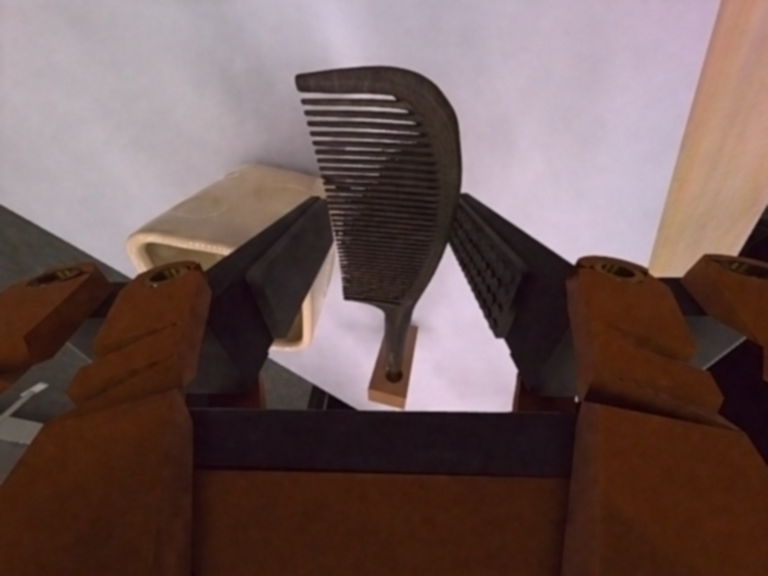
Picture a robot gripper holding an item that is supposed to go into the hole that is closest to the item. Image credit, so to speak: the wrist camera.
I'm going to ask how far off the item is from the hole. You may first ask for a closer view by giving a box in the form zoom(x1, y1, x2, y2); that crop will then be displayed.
zoom(340, 300, 440, 400)
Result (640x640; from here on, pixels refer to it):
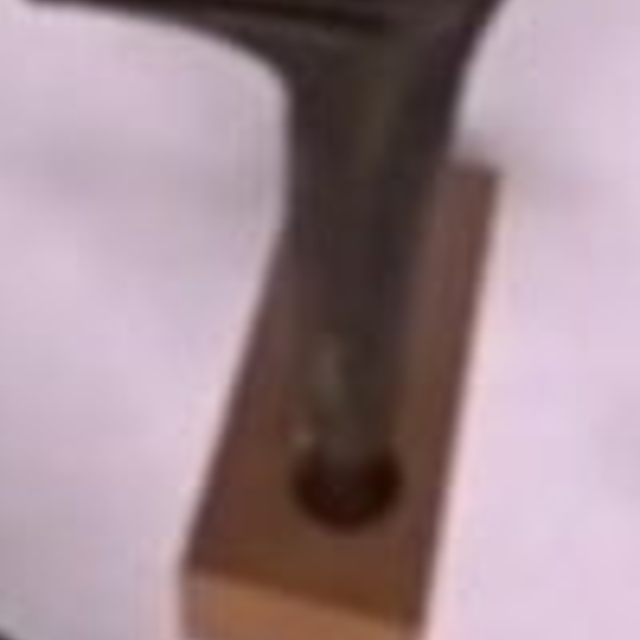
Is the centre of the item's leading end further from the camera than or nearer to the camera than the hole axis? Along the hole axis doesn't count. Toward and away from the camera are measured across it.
Nearer
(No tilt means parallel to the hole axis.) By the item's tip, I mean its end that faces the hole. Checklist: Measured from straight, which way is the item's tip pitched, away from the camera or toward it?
The tip is pitched 7.3° away from the camera.
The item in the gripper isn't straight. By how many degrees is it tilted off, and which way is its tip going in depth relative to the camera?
7.3°, tip away from the camera
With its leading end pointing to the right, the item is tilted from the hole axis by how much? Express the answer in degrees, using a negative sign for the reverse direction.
-1.0
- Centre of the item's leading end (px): (339, 414)
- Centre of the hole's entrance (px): (345, 476)
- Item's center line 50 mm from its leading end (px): (355, 271)
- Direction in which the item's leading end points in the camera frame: [-0.01, 0.64, 0.77]
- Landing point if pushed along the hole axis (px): (334, 491)
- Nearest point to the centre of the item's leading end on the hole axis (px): (351, 399)
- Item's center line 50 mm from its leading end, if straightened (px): (352, 228)
